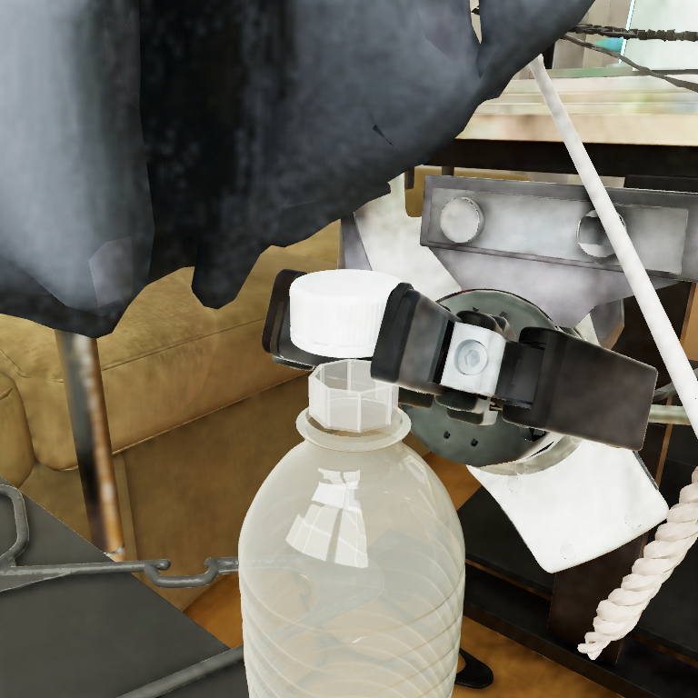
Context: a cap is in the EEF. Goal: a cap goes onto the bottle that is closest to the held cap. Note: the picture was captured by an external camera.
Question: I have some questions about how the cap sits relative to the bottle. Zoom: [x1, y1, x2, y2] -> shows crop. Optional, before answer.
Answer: [250, 250, 450, 450]
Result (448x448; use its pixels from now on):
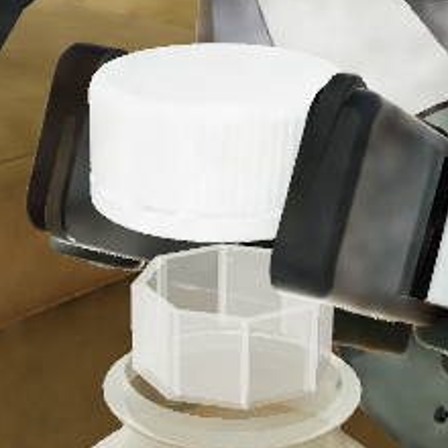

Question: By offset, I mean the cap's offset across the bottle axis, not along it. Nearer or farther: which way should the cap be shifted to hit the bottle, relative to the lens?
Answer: Farther

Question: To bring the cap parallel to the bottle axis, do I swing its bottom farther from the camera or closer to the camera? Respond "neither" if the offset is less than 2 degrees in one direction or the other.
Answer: neither

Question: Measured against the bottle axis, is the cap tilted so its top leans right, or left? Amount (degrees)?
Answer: Left, 0.2 degrees

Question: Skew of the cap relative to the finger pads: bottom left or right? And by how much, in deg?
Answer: Right, 0.2 degrees
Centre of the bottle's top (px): (233, 280)
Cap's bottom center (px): (221, 195)
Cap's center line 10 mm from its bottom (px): (221, 108)
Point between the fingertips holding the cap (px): (183, 158)
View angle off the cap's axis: 70.0 degrees
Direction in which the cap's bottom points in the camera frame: [-0.01, 0.93, 0.36]
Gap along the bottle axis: 10.8 mm
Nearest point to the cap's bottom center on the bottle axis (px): (235, 191)
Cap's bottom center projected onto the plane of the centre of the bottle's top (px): (219, 284)
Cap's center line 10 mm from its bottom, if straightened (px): (222, 108)
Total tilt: 0.9 degrees
